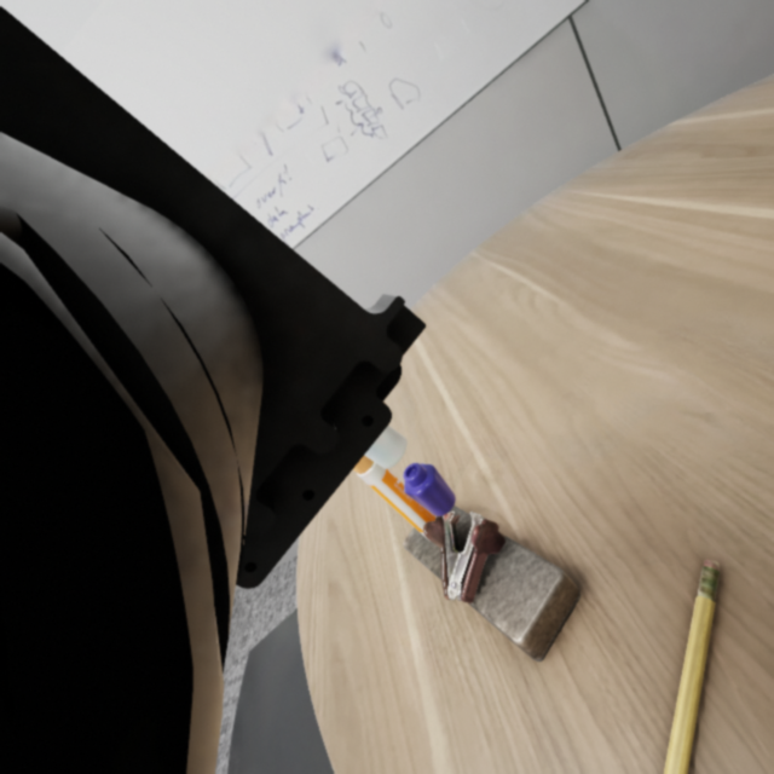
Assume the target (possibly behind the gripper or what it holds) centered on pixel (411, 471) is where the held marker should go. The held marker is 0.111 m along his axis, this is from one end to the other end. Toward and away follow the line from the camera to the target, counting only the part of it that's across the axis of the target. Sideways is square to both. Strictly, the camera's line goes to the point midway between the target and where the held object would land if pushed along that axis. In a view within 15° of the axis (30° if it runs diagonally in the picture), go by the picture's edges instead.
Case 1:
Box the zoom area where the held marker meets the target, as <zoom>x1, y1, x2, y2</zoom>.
<zoom>310, 380, 440, 510</zoom>
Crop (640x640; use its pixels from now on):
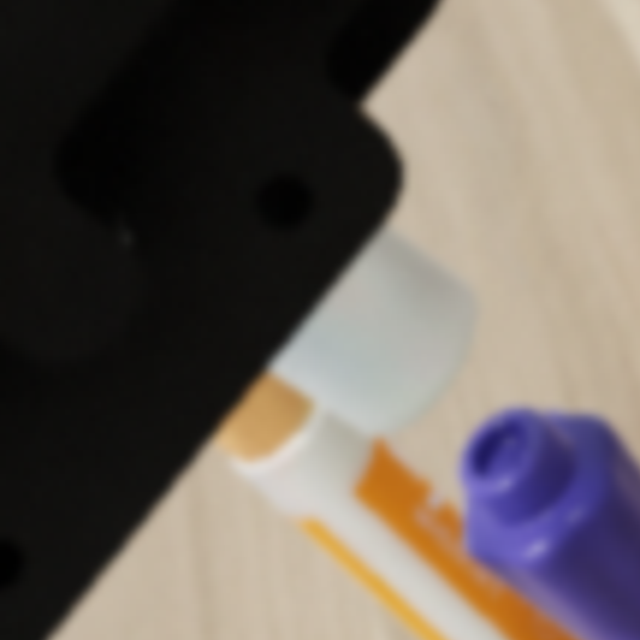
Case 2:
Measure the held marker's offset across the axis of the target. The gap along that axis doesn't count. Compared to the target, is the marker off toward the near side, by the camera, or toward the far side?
Toward the near side, 3 mm.
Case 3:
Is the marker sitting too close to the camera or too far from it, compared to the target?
Too close
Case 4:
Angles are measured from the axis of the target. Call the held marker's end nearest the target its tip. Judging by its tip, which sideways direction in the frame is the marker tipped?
Right
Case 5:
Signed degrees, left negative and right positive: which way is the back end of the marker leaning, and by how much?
-9.6°
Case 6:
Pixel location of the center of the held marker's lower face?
(415,355)
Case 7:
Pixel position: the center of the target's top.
(499,447)
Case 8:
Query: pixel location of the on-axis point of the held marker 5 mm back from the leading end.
(377,329)
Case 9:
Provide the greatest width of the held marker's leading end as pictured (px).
184 px
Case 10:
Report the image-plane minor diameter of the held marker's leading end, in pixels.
90 px
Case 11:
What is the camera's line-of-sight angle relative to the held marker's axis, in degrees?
60.7 degrees
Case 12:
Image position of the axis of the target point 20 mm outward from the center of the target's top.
(381,328)
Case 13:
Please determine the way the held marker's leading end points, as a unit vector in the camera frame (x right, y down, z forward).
[0.73, 0.56, 0.40]
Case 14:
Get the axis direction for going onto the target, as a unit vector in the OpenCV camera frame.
[0.59, 0.67, 0.45]
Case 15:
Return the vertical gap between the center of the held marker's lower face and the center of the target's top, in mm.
17 mm
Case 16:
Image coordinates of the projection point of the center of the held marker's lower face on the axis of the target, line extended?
(400,347)
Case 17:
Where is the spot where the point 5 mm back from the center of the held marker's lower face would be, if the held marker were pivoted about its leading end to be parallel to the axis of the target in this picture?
(384,324)
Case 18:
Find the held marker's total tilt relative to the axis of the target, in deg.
10.4 degrees
